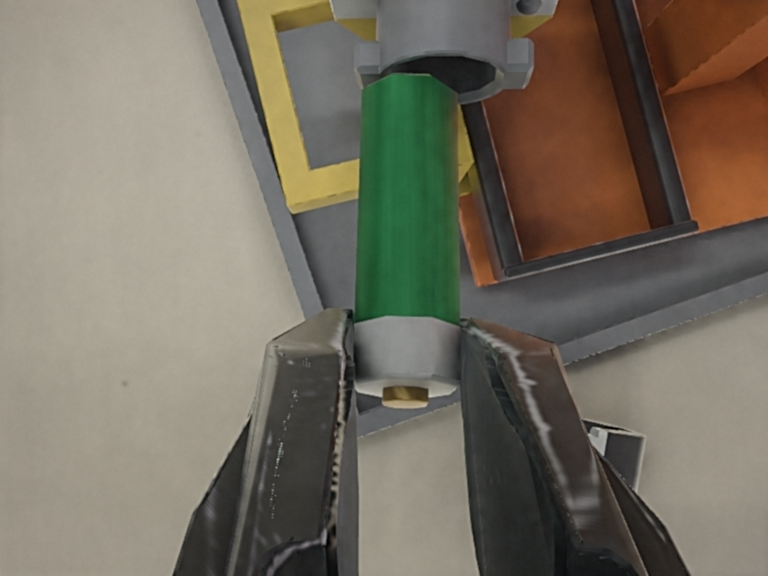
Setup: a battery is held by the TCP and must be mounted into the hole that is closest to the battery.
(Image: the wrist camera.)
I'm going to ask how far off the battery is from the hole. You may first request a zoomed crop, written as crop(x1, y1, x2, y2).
crop(200, 0, 660, 460)
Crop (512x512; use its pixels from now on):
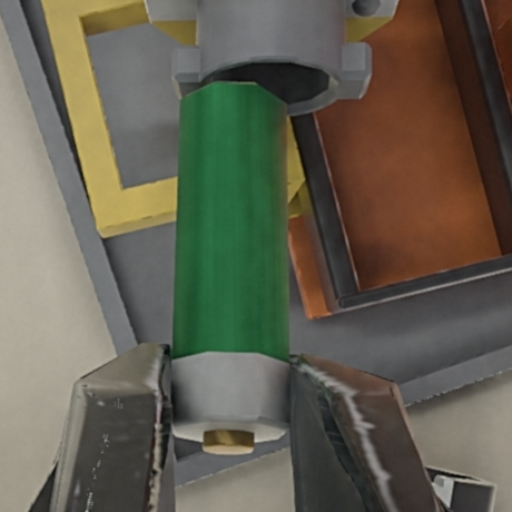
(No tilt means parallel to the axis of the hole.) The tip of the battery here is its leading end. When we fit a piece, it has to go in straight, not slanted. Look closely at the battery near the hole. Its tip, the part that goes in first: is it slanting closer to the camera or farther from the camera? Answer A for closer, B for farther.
B
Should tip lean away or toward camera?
toward
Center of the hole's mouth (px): [270, 90]
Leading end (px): [232, 108]
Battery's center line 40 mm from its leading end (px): [228, 400]
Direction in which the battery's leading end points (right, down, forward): [0.02, -0.95, 0.31]
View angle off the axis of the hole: 67.2 degrees
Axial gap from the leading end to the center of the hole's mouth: 2.2 mm
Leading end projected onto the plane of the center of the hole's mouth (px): [232, 92]
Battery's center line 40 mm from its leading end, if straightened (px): [229, 408]
